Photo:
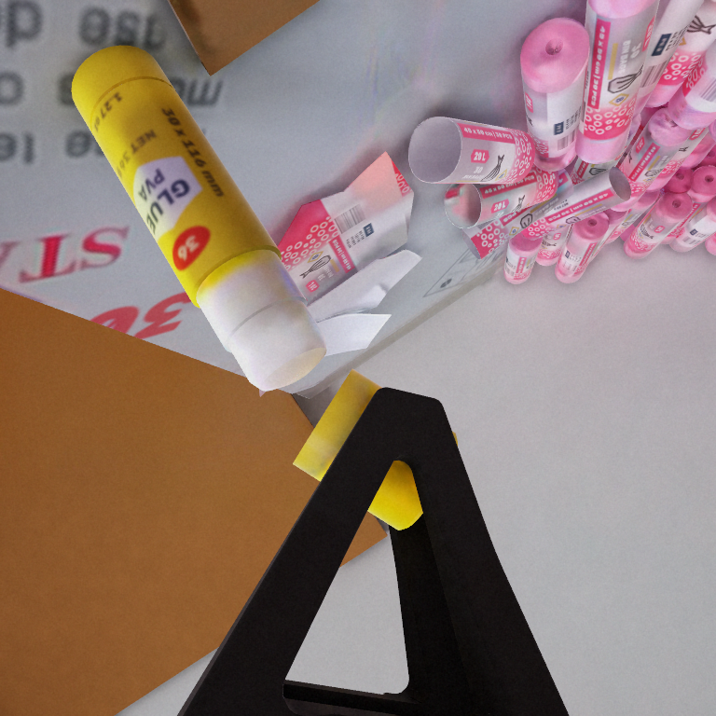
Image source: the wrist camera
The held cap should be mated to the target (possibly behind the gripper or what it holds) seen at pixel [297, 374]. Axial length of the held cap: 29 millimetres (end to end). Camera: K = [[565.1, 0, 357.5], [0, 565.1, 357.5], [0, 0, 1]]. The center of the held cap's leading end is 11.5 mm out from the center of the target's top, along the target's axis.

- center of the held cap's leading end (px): (322, 415)
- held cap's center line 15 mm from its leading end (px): (377, 450)
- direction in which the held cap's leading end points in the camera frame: [-0.85, -0.53, 0.01]
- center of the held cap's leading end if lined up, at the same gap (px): (323, 415)
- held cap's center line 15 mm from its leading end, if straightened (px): (357, 471)
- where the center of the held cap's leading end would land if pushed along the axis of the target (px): (297, 374)

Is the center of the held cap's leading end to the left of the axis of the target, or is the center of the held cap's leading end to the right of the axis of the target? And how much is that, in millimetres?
left, 0.1 mm

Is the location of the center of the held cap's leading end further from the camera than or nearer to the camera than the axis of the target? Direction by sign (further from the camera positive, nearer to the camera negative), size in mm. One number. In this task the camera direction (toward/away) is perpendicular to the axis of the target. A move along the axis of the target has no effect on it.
-0.1

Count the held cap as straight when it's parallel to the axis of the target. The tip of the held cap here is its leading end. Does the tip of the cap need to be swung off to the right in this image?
Yes.

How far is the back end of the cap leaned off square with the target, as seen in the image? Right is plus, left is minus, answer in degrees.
25.6°

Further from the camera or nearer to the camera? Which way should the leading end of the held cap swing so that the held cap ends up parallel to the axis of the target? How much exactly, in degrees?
further, 9.3 degrees

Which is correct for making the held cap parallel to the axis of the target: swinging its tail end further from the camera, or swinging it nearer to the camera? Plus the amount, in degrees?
nearer, 9.3 degrees
